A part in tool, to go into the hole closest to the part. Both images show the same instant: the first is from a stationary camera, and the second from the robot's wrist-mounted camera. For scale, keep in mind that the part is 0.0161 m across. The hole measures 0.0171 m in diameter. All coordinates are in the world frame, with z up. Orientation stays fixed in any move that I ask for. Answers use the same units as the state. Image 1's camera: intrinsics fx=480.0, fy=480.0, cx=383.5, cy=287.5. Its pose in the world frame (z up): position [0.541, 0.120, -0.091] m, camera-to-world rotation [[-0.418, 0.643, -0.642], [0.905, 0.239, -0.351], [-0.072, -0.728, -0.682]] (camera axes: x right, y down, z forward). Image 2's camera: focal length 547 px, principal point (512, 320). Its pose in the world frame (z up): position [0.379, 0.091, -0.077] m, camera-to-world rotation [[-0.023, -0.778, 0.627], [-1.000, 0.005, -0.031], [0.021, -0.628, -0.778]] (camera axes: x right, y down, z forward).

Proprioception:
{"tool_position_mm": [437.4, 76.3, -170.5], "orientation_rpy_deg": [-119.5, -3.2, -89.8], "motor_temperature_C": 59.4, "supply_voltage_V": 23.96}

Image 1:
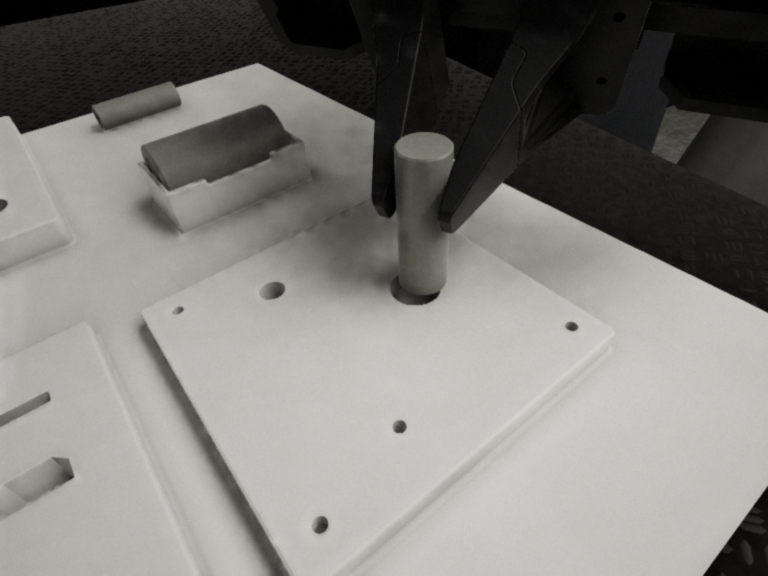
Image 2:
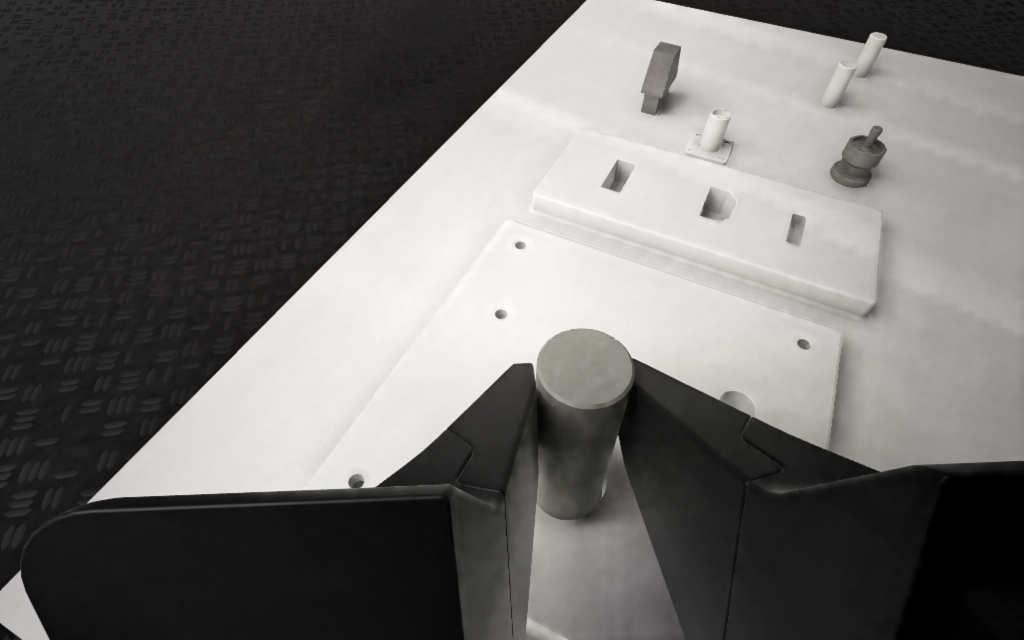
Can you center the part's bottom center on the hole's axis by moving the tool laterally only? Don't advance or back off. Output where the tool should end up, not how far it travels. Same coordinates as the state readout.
[440.4, 74.7, -170.5]

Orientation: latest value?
[-119.5, -3.2, -89.8]
